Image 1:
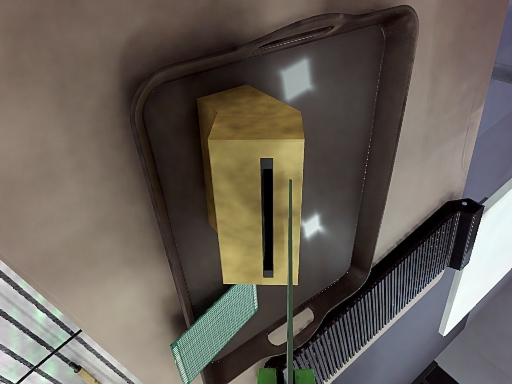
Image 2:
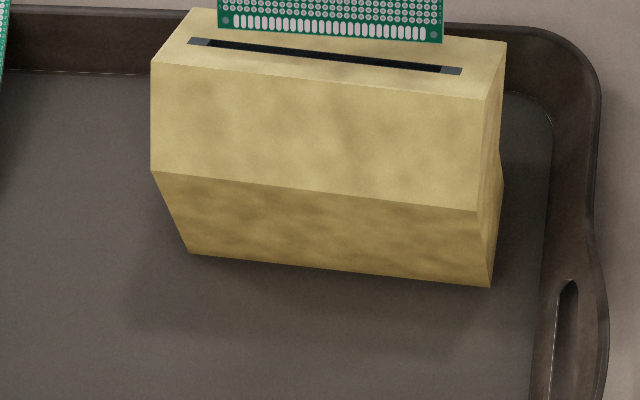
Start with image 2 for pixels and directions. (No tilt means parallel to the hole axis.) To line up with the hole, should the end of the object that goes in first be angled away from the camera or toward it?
away
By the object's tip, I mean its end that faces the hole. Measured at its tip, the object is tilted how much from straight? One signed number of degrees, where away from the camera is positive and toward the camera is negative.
-2°
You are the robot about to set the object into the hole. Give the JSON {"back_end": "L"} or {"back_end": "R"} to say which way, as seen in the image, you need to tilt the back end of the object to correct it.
{"back_end": "R"}
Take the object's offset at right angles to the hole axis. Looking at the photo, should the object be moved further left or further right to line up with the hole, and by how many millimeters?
Further left, 1.7 mm
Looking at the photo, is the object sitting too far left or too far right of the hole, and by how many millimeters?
Too far right, 1.7 mm
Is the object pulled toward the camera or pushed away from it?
pulled
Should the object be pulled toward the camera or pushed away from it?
pushed
